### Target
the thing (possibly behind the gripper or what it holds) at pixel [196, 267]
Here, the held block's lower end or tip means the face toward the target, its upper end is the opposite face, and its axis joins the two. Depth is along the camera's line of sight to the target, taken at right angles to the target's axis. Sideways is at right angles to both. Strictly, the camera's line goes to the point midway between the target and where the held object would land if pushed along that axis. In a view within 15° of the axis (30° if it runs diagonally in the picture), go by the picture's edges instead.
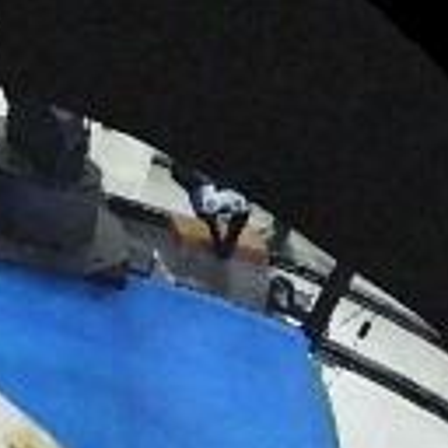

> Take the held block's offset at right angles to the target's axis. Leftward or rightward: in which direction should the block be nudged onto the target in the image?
Leftward

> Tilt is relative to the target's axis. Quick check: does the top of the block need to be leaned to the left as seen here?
No.

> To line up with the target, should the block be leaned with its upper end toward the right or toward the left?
Its upper end should be leaned toward the right.

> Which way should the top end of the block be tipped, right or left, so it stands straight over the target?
It should be tipped right.
